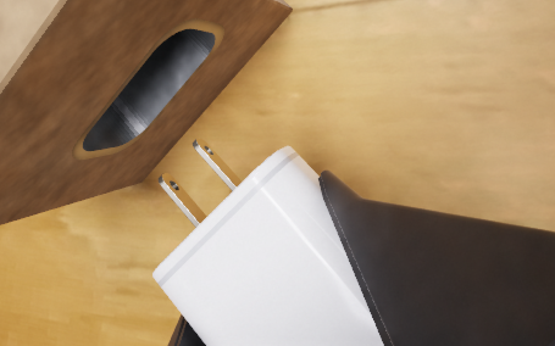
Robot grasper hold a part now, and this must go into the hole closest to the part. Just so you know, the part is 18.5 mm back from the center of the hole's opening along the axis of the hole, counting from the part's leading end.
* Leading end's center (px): [178, 157]
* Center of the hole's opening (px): [151, 92]
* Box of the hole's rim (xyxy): [82, 29, 214, 151]
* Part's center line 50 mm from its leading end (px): [326, 327]
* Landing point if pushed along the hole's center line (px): [135, 105]

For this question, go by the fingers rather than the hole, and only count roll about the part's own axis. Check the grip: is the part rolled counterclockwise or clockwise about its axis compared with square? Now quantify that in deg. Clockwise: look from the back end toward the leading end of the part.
Counterclockwise, 0.6°

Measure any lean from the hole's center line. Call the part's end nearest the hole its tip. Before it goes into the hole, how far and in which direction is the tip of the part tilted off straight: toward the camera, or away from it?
4.3° toward the camera

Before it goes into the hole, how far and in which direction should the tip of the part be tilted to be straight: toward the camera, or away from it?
4.3° away from the camera

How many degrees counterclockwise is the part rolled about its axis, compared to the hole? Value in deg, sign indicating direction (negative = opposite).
-6.8

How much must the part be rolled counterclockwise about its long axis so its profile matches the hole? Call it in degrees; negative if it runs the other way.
+6.8

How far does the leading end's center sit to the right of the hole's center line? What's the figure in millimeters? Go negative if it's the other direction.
-5

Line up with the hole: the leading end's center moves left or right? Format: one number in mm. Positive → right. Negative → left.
+5

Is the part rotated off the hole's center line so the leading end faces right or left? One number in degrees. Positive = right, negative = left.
-1.3

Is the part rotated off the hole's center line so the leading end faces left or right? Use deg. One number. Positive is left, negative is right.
+1.3
